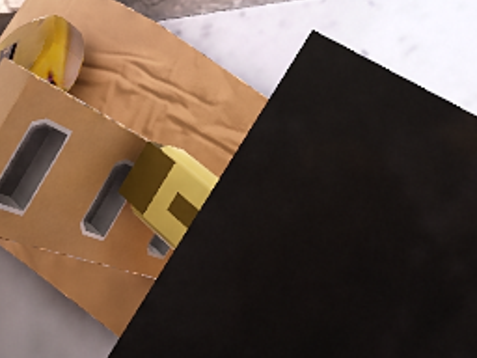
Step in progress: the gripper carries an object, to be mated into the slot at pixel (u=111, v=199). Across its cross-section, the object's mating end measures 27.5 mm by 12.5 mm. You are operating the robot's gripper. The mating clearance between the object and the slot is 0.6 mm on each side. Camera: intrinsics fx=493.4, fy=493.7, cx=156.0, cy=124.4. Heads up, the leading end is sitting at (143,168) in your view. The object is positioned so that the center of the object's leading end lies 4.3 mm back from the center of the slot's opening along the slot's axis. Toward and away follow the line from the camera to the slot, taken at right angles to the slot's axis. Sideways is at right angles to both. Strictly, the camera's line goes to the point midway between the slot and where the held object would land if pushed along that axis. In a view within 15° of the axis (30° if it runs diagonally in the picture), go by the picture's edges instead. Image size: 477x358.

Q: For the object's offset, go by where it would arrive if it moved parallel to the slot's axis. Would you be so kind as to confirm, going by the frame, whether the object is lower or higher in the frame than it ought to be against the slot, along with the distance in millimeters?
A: Higher, 16.0 mm

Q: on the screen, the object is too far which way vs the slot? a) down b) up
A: b

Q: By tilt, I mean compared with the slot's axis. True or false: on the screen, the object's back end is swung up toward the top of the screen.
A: False

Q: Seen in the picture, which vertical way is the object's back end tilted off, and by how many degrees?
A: Down, 5°

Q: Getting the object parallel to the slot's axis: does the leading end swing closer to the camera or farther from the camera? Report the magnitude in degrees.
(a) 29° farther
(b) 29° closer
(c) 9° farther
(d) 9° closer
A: c

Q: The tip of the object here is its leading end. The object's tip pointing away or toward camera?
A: toward

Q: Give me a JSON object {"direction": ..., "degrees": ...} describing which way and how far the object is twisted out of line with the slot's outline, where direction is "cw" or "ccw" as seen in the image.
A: {"direction": "ccw", "degrees": 7}

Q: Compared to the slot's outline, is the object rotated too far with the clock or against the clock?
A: against

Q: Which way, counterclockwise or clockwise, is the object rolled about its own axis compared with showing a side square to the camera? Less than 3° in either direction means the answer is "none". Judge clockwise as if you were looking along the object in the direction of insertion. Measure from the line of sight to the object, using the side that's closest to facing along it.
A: counterclockwise

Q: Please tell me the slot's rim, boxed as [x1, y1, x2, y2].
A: [83, 164, 139, 236]

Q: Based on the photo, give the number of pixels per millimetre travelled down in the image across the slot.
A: 2.7

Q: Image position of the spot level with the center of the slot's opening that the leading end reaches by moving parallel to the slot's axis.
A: (136,164)

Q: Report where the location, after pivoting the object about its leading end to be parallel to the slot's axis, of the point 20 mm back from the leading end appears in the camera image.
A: (178,192)

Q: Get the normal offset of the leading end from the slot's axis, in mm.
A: 16.0 mm
